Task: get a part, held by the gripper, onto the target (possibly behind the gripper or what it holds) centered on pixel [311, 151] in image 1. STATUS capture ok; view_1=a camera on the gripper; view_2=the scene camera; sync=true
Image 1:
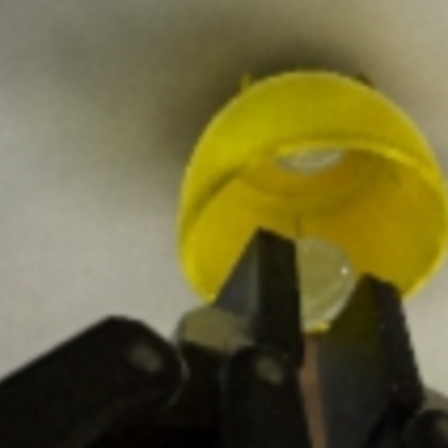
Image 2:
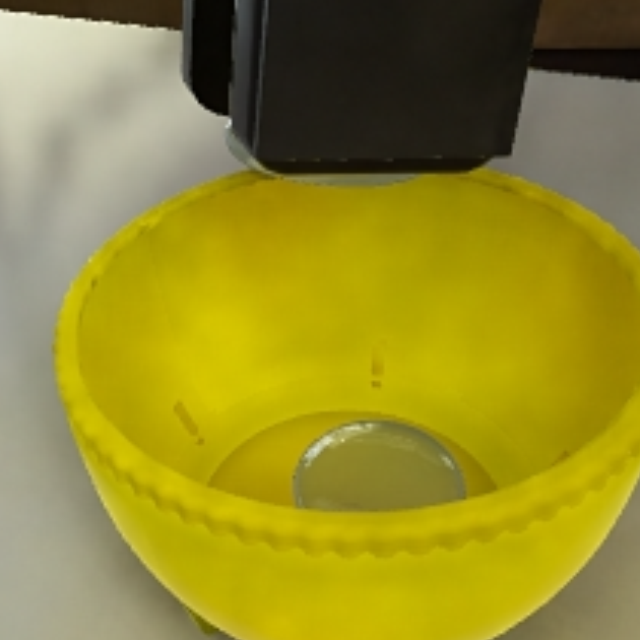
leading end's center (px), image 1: (303, 277)
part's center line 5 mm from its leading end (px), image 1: (305, 292)
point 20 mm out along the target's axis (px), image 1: (323, 214)
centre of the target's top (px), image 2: (378, 457)
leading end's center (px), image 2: (330, 163)
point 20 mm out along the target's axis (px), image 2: (382, 321)
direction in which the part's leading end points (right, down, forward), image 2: [-0.04, 0.88, 0.48]
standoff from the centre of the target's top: 36.2 mm
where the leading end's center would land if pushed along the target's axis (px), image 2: (335, 433)
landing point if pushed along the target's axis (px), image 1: (284, 155)

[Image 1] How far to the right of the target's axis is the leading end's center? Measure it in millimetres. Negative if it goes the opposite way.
-6.1

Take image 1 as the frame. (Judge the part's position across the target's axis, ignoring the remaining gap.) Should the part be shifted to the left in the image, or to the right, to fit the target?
It should be shifted to the right.

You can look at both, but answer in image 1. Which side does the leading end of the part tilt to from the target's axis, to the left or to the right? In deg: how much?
1 deg right

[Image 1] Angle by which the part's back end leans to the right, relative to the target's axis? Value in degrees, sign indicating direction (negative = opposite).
-1

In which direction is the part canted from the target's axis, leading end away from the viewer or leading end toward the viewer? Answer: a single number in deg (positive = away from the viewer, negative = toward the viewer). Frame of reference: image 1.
15

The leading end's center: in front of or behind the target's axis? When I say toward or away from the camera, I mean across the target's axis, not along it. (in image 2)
behind

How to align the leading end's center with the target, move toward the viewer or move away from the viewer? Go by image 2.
toward

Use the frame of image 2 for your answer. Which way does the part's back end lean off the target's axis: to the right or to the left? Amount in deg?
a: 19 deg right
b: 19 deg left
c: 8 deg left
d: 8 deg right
d

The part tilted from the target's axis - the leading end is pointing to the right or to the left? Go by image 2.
left

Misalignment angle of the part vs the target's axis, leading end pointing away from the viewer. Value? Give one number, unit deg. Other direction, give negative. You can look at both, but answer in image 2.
-13
